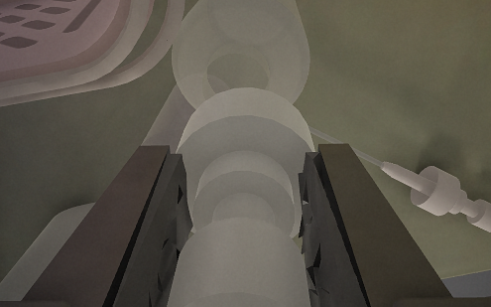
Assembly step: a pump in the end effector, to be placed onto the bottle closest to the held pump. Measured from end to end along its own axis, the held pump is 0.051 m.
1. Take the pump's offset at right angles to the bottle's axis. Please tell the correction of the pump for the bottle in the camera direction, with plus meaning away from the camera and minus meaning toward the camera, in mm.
+3.4 mm

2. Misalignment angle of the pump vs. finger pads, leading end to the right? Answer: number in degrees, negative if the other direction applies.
1.0

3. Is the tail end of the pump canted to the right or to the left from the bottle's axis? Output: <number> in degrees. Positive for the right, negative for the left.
0.8
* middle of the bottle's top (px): (238, 73)
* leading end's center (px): (247, 149)
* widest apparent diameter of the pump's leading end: 131 px
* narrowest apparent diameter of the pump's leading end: 118 px
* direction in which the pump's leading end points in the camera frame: [0.03, -0.43, 0.90]
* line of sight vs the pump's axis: 25.5°
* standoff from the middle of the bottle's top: 60.5 mm
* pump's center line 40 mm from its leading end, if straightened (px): (233, 293)
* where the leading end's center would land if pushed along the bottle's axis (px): (255, 64)
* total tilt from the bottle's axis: 0.8°
